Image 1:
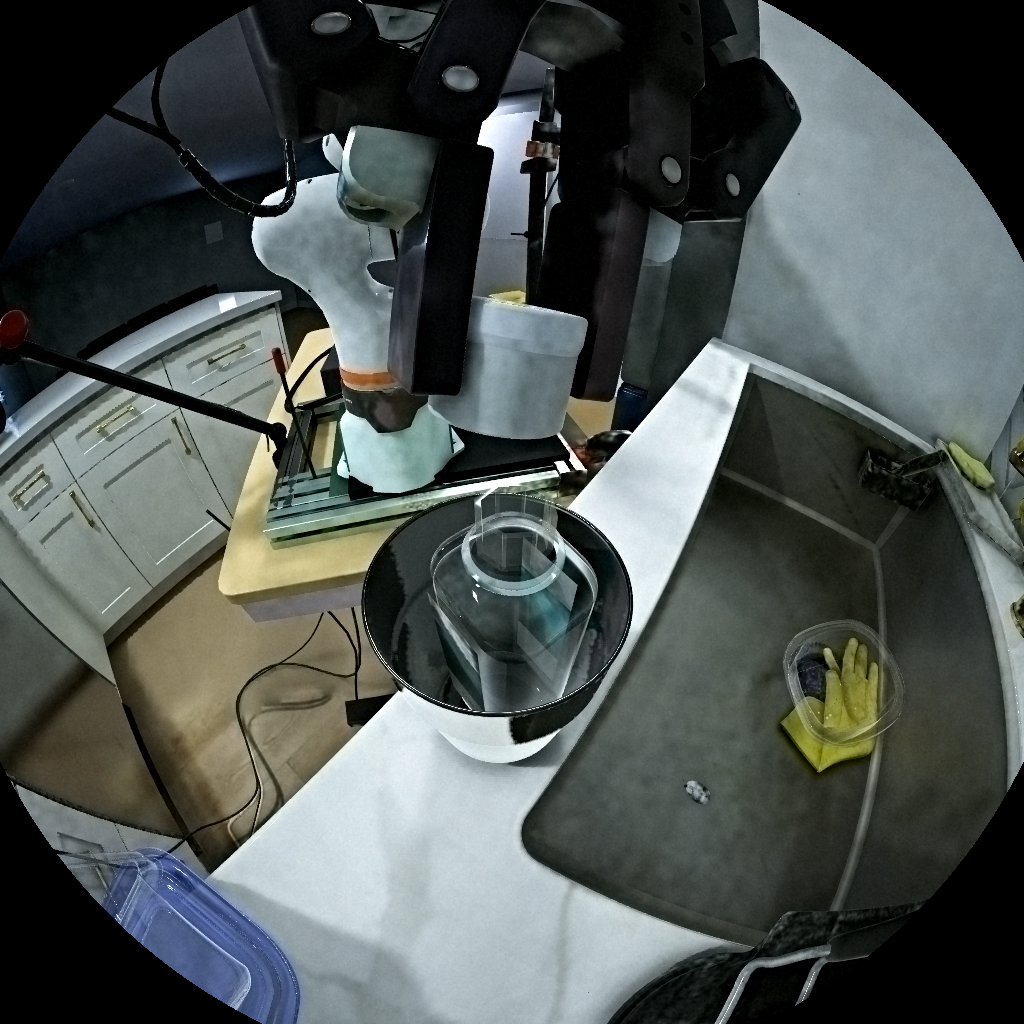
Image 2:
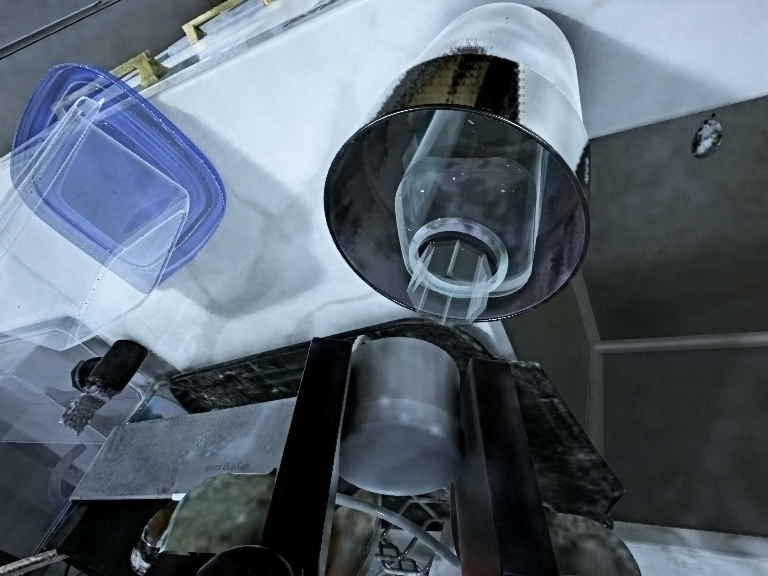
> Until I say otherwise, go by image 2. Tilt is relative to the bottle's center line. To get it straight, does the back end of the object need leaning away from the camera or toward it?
Away from the camera

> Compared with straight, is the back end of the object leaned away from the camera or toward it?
Toward the camera

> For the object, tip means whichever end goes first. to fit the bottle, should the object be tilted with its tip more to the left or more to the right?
right

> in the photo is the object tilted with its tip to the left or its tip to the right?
left

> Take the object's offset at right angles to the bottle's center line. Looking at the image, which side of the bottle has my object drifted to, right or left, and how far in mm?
Left, 4.3 mm

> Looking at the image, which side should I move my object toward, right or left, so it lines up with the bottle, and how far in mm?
Right, 4.3 mm
